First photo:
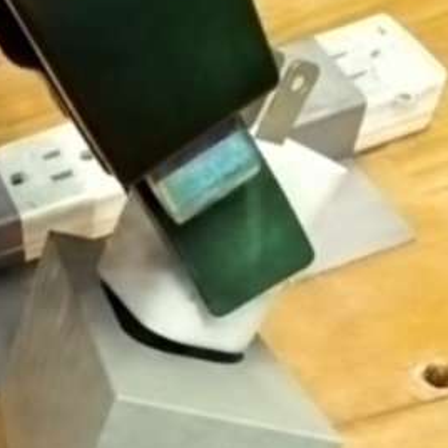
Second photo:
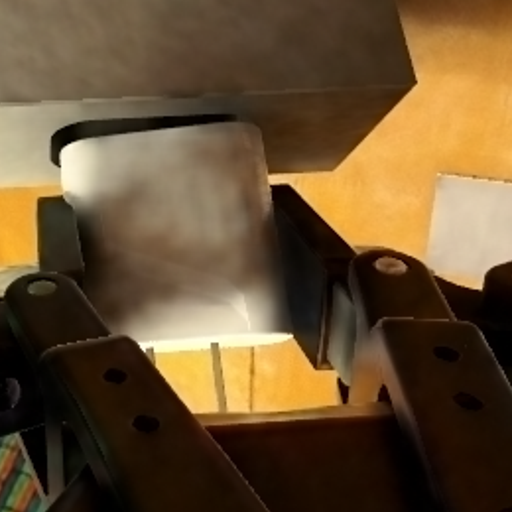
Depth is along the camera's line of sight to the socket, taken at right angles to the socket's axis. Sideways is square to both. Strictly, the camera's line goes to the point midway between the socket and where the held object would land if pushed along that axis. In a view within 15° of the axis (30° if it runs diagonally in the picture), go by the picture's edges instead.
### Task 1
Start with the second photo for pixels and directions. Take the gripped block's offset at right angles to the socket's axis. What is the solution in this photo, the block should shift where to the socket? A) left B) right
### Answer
A

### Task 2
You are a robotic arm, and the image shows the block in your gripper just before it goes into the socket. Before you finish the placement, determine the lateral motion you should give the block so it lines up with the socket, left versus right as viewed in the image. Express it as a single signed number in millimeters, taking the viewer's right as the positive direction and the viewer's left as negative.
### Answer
-2.1 mm

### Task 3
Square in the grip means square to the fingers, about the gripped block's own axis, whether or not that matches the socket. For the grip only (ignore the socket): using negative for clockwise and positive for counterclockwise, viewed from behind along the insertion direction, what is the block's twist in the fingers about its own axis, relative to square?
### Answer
11°

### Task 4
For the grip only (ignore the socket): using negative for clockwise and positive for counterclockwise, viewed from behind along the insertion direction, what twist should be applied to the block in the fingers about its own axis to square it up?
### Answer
-11°

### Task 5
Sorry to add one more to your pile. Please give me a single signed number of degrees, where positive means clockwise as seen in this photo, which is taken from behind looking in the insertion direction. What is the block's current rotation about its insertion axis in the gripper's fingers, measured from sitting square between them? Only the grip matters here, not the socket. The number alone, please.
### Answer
-11

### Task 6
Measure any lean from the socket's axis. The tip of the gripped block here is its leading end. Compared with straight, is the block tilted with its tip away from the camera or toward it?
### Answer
It's tilted with its tip toward the camera.

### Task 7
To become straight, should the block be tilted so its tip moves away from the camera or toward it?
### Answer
It should be tilted so its tip moves away from the camera.

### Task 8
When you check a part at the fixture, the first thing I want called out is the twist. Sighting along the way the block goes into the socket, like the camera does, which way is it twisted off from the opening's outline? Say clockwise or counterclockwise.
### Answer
counterclockwise

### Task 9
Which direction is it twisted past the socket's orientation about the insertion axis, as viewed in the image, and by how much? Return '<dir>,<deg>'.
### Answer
counterclockwise,10

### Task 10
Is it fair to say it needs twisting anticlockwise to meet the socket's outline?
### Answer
No
